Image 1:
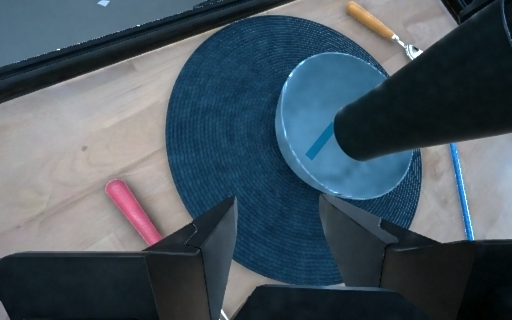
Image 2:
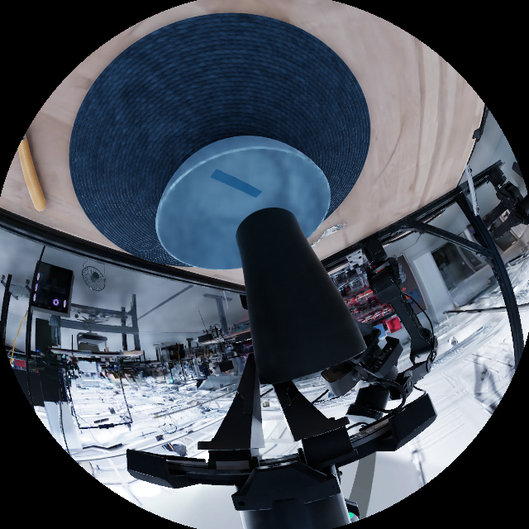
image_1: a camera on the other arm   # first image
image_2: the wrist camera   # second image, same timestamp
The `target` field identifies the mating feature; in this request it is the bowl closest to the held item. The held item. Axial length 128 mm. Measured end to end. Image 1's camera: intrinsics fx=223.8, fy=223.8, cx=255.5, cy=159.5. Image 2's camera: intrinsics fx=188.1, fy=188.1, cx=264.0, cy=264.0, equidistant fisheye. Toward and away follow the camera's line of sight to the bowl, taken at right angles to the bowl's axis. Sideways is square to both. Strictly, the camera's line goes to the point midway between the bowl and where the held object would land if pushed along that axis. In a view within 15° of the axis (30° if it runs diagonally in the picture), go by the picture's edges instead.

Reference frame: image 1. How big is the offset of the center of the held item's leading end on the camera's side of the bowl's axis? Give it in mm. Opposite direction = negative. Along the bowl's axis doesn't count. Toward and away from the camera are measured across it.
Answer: 11.1
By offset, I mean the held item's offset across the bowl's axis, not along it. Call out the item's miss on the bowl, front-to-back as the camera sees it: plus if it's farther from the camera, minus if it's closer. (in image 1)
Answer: -11.1 mm
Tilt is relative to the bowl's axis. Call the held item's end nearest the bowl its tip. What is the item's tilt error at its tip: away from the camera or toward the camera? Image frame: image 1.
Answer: The tip is off by 7° toward the camera.
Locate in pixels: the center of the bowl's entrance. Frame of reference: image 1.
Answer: (352,120)
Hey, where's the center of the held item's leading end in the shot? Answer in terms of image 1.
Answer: (354,133)
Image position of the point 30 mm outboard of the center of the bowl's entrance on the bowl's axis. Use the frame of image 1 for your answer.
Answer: (374,108)
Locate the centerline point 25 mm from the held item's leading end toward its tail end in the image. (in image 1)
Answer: (375,124)
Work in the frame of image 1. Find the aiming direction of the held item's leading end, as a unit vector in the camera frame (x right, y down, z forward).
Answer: [-0.40, 0.23, 0.89]
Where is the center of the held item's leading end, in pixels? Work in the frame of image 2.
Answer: (266,230)
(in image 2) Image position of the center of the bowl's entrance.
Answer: (248,228)
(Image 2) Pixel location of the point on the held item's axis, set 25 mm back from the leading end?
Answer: (274,250)
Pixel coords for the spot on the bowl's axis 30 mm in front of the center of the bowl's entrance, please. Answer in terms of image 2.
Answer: (256,254)
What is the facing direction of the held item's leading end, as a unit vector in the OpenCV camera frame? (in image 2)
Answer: [-0.25, -0.81, 0.52]
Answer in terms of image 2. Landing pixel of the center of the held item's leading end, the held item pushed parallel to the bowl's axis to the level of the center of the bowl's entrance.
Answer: (265,226)
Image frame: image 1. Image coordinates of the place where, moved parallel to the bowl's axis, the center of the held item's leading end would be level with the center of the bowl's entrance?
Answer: (351,135)
